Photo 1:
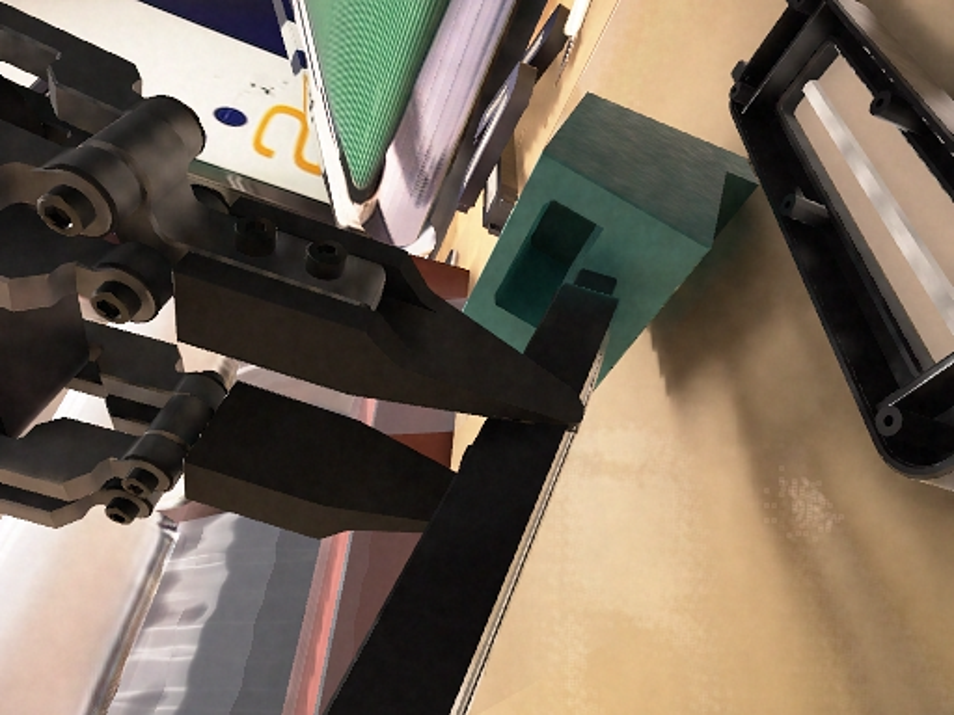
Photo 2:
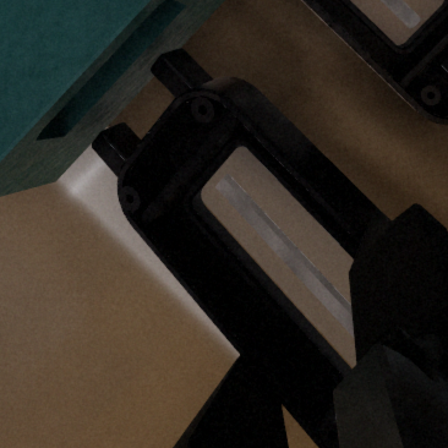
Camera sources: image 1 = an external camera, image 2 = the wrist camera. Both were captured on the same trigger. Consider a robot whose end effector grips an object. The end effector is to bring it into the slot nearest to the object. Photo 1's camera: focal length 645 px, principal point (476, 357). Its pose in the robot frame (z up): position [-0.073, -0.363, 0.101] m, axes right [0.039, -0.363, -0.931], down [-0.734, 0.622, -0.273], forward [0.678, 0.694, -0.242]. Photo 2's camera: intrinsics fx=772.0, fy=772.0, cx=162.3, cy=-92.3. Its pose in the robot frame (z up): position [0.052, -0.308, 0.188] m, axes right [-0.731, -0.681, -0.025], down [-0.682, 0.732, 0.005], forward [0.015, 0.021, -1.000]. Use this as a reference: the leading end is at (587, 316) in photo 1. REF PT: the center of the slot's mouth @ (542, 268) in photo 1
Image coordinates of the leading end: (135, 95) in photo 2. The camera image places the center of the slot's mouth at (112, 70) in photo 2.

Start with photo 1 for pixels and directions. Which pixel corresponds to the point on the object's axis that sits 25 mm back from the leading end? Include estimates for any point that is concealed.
(557, 383)
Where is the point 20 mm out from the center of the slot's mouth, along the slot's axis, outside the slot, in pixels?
(515, 316)
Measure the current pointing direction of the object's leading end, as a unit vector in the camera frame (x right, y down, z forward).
[0.37, -0.58, 0.73]
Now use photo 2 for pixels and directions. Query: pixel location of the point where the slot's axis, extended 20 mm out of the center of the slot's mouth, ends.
(194, 159)
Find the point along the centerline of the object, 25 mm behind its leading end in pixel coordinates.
(230, 198)
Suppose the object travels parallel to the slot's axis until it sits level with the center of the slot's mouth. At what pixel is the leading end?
(126, 85)
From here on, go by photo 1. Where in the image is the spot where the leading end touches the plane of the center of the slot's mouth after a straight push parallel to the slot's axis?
(590, 310)
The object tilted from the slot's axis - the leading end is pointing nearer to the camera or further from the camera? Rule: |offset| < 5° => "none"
none
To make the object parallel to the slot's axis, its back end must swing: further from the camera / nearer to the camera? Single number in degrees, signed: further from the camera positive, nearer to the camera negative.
1
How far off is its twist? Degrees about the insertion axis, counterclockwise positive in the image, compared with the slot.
+17
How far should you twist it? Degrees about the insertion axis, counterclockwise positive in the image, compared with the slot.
-17
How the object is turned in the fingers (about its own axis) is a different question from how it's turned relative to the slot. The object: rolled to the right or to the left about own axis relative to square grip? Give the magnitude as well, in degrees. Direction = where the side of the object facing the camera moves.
Left, 11°
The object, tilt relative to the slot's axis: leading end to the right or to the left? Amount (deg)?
Right, 1°
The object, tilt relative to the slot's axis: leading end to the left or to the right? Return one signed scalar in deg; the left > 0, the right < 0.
-1
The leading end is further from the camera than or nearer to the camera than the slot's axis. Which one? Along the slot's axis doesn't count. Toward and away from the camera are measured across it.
Further
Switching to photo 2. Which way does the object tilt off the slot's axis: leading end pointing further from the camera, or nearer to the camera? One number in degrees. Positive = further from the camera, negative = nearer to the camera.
1
